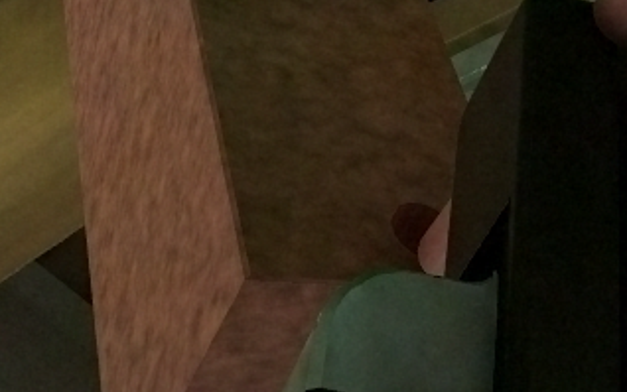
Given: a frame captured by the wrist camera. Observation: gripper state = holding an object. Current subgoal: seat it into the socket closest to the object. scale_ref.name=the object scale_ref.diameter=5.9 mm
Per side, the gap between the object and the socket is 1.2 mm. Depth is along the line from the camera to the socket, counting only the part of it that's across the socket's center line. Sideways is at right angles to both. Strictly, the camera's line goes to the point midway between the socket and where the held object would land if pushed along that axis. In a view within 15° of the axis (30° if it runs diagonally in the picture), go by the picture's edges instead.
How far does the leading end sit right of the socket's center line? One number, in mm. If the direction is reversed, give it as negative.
3.1

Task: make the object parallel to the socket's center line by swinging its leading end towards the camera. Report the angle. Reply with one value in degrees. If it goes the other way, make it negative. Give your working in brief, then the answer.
If it were straight, the object would be seen about 48° from end-on
It's seen about 26° from end-on
Its back end leans 48 - 26 = 22° towards the camera, so its leading end points away from the camera
=> 22

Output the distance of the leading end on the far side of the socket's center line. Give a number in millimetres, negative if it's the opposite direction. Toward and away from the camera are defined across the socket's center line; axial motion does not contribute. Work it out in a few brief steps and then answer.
Leading end at (439, 259), socket at (424, 230)
Gap along the axis ≈ 1.6 mm
Pushed straight in, it lands at (433, 268)
Its miss has a component of 26.8 px towards the camera
Scale that way ≈ 5.98 px/mm
Offset = 26.8 / 5.98 = 4.5 mm
=> -4.5
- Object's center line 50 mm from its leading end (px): (607, 44)
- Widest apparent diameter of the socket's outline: 73 px
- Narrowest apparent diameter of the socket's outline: 48 px
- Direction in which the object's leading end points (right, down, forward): [-0.28, 0.54, 0.79]
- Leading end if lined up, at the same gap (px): (430, 221)
